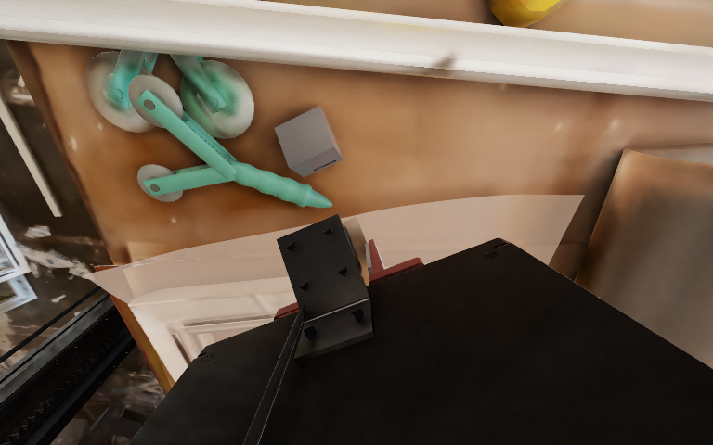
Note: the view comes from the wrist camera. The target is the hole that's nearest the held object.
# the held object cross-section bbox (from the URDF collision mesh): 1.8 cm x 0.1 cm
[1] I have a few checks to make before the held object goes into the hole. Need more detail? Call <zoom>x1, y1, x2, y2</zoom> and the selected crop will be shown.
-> <zoom>220, 120, 410, 310</zoom>
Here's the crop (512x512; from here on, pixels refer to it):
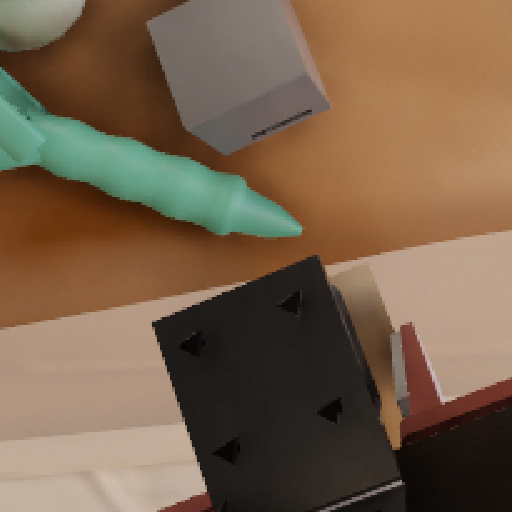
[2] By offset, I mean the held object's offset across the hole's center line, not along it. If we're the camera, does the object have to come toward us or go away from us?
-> toward us
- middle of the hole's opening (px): [280, 124]
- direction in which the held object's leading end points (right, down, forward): [-0.36, -0.92, 0.14]
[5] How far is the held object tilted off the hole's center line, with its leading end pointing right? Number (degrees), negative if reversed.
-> 0.0
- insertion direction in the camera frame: [-0.36, -0.92, 0.14]
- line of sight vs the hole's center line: 67.8°
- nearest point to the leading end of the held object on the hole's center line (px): [337, 272]
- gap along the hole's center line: 48 mm
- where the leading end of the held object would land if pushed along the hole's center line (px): [283, 128]
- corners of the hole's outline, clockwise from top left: [248, 136], [310, 108], [312, 112], [252, 139]
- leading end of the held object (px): [338, 273]
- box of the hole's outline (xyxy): [248, 108, 312, 139]
